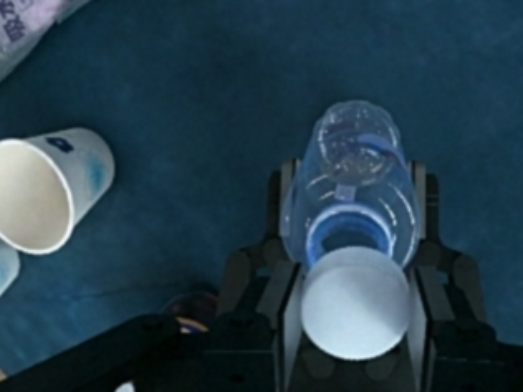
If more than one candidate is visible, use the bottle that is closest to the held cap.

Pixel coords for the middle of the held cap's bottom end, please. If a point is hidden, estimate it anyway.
[356, 295]
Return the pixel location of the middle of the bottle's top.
[348, 262]
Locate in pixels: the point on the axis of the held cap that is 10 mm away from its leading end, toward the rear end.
[355, 310]
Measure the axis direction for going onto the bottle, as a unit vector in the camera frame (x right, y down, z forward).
[0.01, -0.22, 0.98]
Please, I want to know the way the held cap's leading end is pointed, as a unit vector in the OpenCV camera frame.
[0.01, -0.14, 0.99]
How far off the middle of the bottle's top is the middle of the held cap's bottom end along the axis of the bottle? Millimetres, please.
29.2 mm
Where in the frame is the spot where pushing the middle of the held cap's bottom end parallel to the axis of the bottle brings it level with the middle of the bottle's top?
[357, 254]
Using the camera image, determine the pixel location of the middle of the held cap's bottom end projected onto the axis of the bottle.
[345, 304]
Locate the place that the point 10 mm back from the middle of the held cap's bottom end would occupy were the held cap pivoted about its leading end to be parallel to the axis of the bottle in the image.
[355, 313]
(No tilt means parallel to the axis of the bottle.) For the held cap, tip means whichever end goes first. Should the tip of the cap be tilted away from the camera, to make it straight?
No
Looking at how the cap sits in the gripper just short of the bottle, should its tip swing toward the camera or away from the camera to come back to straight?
Its tip should swing 4° toward the camera.
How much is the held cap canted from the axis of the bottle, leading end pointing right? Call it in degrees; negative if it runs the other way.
1
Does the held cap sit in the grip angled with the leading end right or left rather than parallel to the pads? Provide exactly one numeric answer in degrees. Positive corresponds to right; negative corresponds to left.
0
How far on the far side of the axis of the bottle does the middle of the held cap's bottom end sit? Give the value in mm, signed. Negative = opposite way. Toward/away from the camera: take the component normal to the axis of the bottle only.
-3.1
